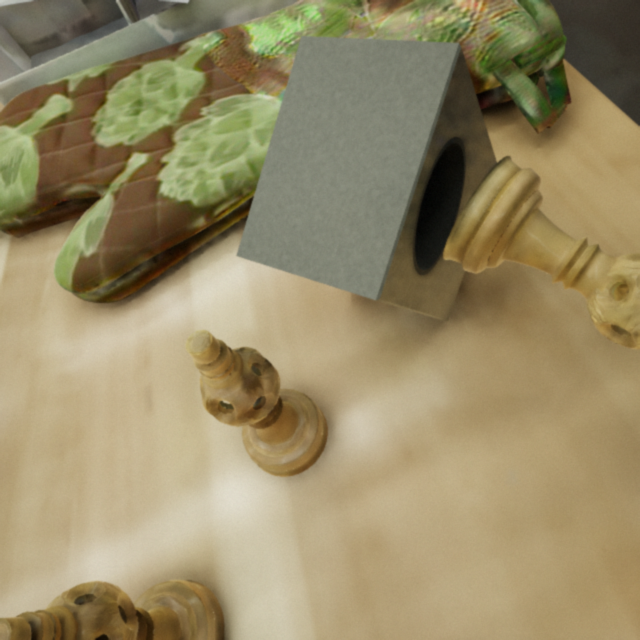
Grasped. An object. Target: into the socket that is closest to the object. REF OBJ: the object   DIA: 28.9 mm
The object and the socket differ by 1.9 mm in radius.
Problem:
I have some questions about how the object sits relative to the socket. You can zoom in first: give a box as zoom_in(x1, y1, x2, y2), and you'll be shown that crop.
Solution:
zoom_in(310, 0, 640, 330)
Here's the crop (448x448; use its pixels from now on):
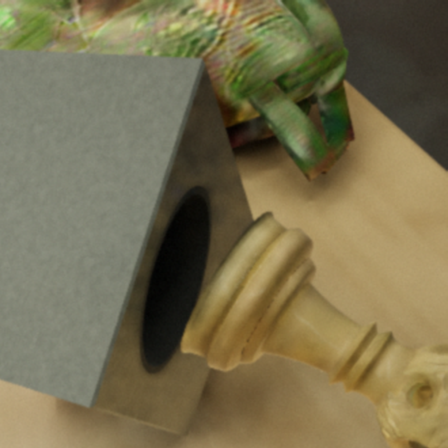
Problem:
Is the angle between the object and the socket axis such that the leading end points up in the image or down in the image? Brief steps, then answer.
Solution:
Leading end at (226, 285)
30 mm back along its center line: (378, 369)
If it were straight, that would be at (405, 321)
The difference has a component of 53.1 px down in the image
At about 6.18 px/mm, that's 53.1 / 6.18 = 8.6 mm
Its tail end leans asin(8.6 / 30) = 17° that way, so its leading end points up in the image
Answer: up
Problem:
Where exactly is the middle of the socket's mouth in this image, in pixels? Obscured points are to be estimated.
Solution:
(177, 284)
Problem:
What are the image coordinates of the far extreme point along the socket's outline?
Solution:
(199, 288)
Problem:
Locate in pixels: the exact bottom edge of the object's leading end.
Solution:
(185, 352)
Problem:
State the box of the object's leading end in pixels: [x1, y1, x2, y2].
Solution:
[180, 211, 272, 352]
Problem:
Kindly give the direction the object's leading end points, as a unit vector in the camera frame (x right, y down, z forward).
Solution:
[-0.76, -0.56, 0.34]
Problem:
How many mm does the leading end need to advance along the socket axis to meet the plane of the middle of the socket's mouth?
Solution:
8.7 mm
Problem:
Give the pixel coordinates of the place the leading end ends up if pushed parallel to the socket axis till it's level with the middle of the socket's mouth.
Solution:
(181, 276)
